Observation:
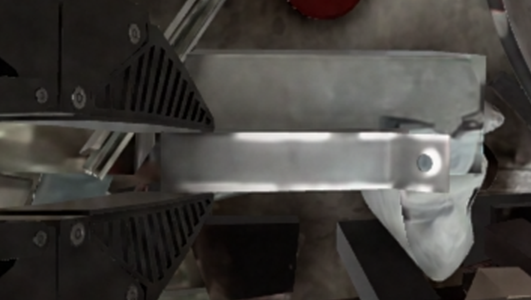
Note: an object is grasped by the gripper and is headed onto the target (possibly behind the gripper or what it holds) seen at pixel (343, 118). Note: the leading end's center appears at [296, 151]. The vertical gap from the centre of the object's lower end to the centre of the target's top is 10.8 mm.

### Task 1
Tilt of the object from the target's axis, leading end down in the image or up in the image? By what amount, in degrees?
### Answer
6 deg down
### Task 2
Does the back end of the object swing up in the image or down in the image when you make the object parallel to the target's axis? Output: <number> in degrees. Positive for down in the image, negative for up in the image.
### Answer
+6
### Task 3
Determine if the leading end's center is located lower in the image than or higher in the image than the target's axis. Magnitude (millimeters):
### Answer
10.7 mm lower
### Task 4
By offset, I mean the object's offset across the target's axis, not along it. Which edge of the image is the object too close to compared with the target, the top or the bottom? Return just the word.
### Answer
bottom
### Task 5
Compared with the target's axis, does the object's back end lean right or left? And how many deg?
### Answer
3 deg right
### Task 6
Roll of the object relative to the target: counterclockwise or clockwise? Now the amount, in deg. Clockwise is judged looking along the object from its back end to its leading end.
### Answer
2 deg clockwise
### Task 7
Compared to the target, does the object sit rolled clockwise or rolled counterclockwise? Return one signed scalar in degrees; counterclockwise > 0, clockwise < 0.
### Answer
-2
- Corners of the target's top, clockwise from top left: [178, 52], [486, 55], [483, 173], [184, 190]
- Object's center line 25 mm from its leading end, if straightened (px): [302, 163]
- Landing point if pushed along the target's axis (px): [293, 146]
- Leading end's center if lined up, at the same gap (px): [348, 122]
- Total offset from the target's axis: 23.7 mm
